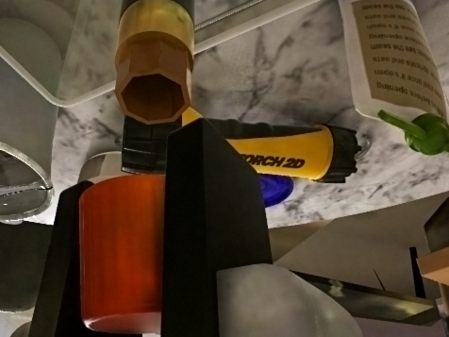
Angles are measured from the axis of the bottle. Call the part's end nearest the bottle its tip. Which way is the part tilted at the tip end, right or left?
Left
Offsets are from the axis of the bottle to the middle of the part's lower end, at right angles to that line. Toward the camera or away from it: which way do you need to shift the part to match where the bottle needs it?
Away
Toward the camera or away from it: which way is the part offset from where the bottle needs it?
Toward
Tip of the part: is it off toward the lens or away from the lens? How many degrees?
Toward the lens, 6°
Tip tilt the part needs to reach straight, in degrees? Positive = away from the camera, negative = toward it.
+6°
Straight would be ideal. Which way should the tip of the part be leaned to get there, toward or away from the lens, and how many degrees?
Away from the lens, 6°
